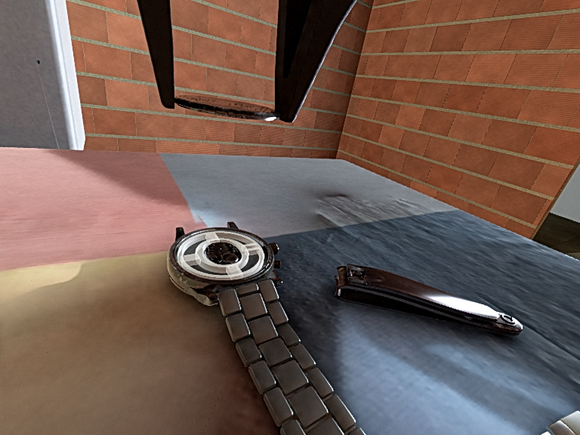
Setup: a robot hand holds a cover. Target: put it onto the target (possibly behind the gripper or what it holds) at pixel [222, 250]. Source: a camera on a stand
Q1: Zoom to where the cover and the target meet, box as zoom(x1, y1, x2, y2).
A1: zoom(70, 60, 340, 330)
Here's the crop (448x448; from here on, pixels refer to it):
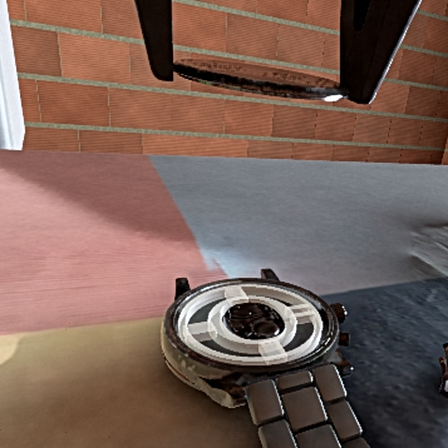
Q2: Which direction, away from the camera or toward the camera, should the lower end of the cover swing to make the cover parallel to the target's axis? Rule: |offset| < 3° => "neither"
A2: neither
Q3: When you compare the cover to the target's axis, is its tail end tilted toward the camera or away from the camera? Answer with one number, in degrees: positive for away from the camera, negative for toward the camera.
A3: -1
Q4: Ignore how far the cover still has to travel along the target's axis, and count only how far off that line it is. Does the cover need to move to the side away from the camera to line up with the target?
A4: No
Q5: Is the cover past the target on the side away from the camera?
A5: Yes
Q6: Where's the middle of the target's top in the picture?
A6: (253, 316)
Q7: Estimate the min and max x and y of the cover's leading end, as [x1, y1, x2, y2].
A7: [170, 68, 348, 101]
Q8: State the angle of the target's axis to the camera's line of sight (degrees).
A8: 57°
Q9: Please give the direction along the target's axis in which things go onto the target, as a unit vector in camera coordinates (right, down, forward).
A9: [-0.17, 0.90, 0.41]
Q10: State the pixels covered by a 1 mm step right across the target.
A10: 4.0
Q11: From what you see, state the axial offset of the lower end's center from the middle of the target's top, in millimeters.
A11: 56.0 mm
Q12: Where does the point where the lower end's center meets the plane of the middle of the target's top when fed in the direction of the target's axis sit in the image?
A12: (249, 296)
